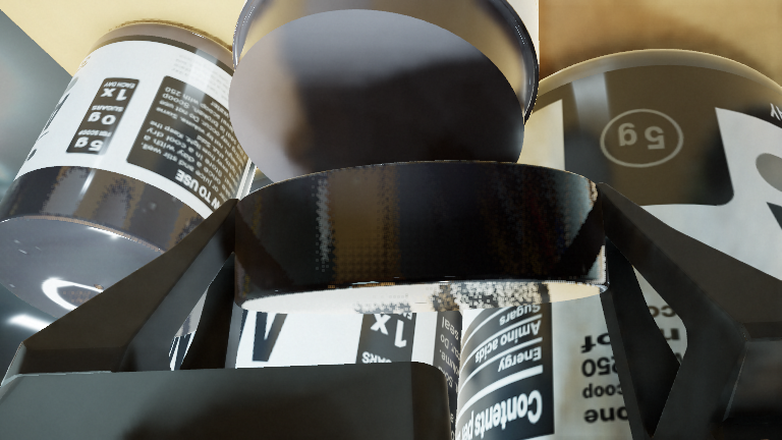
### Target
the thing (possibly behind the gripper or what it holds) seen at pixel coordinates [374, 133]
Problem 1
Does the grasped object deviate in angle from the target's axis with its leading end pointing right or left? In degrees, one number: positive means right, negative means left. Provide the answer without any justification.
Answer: -11
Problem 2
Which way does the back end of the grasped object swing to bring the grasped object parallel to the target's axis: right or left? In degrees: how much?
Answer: Left, 11°
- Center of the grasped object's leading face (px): (416, 208)
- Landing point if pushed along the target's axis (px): (424, 138)
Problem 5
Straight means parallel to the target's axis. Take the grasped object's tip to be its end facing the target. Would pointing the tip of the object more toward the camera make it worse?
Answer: Yes
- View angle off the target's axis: 47°
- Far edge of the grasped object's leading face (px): (393, 238)
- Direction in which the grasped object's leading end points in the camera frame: [-0.04, -0.98, 0.19]
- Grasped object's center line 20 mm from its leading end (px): (419, 285)
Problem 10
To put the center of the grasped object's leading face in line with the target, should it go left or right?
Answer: Left
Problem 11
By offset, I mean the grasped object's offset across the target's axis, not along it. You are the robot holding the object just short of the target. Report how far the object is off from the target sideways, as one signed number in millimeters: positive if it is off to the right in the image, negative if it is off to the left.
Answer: +14.3 mm
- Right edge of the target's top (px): (520, 155)
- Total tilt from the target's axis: 27°
